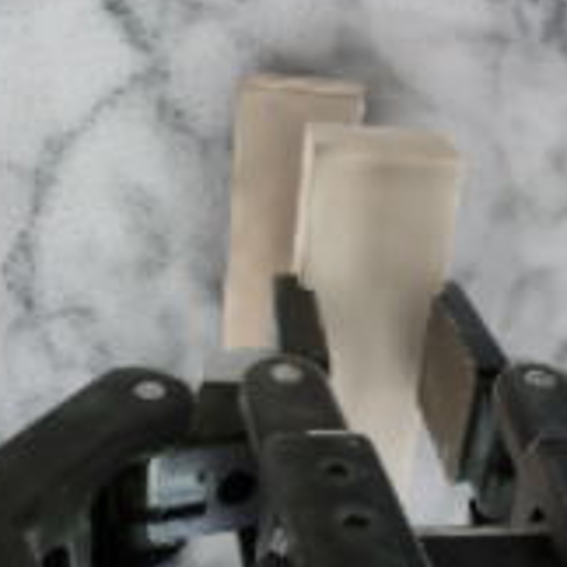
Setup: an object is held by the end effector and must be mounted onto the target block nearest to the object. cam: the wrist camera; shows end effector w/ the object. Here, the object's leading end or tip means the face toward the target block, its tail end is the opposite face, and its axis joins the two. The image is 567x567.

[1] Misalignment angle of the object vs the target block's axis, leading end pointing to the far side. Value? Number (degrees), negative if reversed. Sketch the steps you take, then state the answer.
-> Leading end at (352, 317)
10 mm back along its center line: (360, 342)
If it were straight, that would be at (353, 341)
The difference has a component of 1.5 px to the far side
At about 4.94 px/mm, that's 1.5 / 4.94 = 0.3 mm
Its tail end leans asin(0.3 / 10) = 2° that way, so its leading end points to the near side
Answer: -2
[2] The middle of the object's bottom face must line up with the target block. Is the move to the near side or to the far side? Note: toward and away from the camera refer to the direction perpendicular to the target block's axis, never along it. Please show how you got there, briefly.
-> Leading end at (352, 317), target block at (285, 268)
Gap along the axis ≈ 18.6 mm
Pushed straight on, it lands at (352, 278)
Its miss has a component of 5.7 px to the far side
Scale that way ≈ 4.43 px/mm
Offset = 5.7 / 4.43 = 1.3 mm
Answer: Near side
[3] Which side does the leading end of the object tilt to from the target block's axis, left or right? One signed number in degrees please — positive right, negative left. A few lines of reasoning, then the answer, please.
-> Leading end at (352, 317)
10 mm back along its center line: (360, 342)
If it were straight, that would be at (353, 341)
The difference has a component of 7.2 px right
At about 5.52 px/mm, that's 7.2 / 5.52 = 1.3 mm
Its tail end leans asin(1.3 / 10) = 7° that way, so its leading end points left
Answer: -7
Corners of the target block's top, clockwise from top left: (234, 83), (366, 94), (329, 429), (215, 417)
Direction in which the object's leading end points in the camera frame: [-0.02, -0.44, 0.90]
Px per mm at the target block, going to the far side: 4.4
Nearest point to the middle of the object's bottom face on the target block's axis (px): (280, 306)
